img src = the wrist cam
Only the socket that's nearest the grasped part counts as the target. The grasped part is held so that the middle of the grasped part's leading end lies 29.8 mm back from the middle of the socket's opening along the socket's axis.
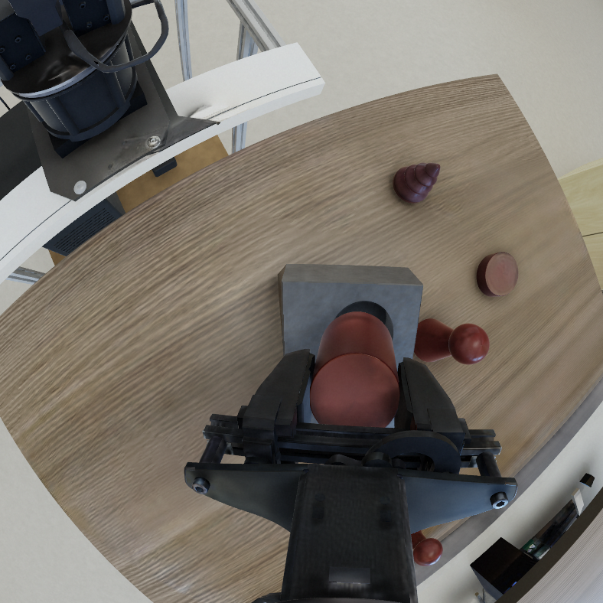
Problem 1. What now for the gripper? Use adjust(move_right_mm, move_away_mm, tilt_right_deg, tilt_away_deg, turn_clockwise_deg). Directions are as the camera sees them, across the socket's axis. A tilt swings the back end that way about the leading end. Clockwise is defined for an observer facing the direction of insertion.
adjust(4.8, 8.2, 6, 2, 0)
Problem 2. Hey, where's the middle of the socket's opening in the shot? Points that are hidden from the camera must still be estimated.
[361, 336]
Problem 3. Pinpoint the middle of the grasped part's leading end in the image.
[356, 351]
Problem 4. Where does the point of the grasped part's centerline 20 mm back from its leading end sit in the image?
[356, 372]
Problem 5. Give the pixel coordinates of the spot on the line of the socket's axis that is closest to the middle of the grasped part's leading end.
[369, 362]
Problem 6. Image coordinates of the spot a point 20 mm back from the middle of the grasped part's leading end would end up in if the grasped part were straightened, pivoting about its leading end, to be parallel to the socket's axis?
[361, 373]
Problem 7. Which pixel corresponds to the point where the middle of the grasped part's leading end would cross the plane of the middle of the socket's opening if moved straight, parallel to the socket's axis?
[350, 325]
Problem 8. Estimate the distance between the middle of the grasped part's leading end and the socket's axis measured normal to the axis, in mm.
10
